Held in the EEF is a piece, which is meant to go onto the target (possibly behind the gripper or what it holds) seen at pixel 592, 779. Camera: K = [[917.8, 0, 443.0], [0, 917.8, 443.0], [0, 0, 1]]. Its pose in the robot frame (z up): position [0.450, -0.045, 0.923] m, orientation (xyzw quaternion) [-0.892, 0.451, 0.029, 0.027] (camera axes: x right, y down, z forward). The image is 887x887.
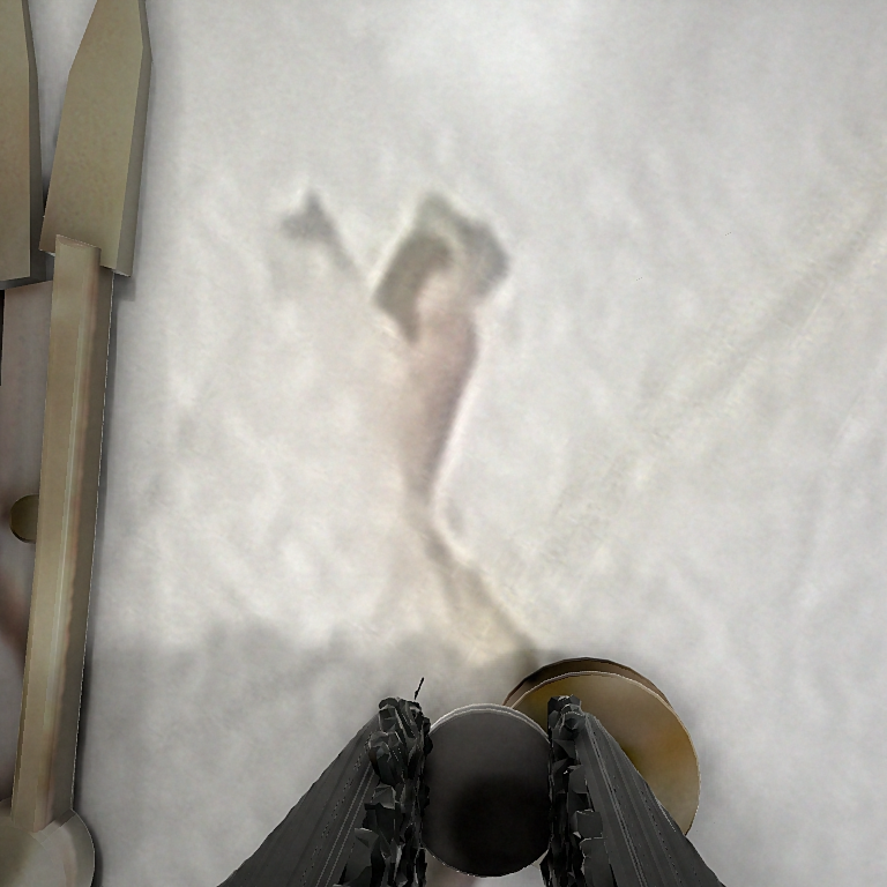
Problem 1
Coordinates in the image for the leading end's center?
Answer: (486, 783)
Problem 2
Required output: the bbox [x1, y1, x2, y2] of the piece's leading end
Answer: [408, 703, 564, 864]
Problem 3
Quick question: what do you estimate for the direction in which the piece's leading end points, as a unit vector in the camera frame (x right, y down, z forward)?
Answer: [0.06, 0.11, 0.99]
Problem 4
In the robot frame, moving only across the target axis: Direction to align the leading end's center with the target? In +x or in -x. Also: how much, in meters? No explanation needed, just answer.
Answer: +x, 0.0067 m
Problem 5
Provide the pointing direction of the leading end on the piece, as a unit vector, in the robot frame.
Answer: [-0.08, -0.04, -1.00]
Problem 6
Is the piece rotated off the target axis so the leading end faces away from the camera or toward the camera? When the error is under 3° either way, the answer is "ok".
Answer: Away
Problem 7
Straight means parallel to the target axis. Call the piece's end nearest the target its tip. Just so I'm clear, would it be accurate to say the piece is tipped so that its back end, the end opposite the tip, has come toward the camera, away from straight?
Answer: Yes
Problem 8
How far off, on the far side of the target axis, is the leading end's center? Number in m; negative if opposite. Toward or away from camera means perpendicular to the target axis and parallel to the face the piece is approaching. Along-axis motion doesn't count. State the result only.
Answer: -0.0013
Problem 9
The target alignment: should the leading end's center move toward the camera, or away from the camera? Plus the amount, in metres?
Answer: Away, 0.0013 m
